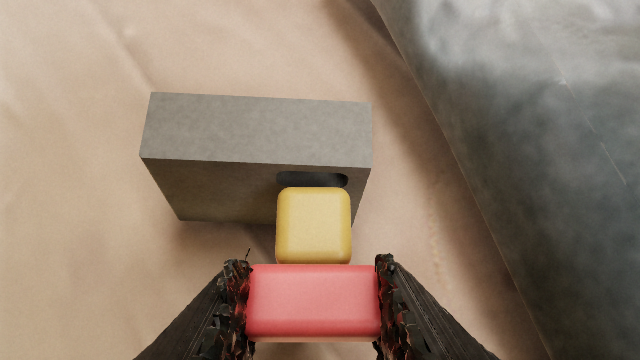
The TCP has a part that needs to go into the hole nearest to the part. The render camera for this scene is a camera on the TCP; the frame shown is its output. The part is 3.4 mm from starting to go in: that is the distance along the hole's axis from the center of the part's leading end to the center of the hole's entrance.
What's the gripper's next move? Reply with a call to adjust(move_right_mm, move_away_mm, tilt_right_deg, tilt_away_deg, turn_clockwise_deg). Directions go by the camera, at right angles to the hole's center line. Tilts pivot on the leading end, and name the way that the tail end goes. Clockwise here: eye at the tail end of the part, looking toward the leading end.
adjust(-0.5, 1.8, -2, 4, 2)
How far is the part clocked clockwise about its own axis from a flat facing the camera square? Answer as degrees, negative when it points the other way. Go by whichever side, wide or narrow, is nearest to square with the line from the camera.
0
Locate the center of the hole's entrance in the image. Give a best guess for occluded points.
(311, 179)
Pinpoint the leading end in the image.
(313, 190)
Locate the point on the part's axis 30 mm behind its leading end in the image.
(313, 327)
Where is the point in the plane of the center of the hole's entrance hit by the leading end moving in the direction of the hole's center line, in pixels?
(314, 176)
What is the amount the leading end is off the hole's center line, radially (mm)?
1.8 mm
